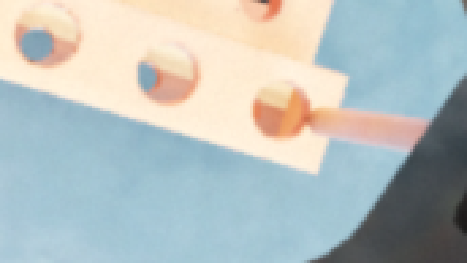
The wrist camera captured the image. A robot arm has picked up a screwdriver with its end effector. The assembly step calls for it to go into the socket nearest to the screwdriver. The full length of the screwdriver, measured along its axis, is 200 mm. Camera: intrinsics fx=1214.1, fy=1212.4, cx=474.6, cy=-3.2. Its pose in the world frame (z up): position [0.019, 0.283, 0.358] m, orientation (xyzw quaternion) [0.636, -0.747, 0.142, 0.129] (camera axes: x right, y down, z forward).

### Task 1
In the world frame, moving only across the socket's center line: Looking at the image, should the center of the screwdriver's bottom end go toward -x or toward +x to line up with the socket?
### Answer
+x
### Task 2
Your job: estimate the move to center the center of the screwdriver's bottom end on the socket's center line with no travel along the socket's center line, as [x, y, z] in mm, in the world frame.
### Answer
[1.6, 1.5, 0.0]
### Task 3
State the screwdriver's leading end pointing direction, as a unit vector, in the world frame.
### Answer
[0.01, 0.06, -1.00]
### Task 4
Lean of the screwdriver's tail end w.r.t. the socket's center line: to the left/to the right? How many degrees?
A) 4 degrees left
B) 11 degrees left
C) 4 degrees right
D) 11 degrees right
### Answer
C
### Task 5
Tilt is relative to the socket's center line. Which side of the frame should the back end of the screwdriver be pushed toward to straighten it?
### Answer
Left
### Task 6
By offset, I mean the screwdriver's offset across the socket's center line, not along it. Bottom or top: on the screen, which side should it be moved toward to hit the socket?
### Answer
top
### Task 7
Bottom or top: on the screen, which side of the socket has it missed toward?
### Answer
bottom
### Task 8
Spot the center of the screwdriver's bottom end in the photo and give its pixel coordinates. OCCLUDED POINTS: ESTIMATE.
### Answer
[308, 119]
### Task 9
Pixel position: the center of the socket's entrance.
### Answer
[281, 110]
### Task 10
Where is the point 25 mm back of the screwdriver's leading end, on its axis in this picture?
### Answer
[350, 125]
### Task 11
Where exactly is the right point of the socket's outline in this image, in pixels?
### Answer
[310, 109]
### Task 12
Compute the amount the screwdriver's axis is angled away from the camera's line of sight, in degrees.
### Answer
18
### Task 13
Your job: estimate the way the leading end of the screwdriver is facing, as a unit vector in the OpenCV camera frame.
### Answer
[-0.43, 0.04, 0.90]
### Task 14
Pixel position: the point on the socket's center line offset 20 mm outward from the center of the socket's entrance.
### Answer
[304, 113]
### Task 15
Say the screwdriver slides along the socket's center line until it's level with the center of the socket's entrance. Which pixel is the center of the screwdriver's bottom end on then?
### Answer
[289, 116]
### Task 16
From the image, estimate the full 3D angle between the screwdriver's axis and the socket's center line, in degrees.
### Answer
4
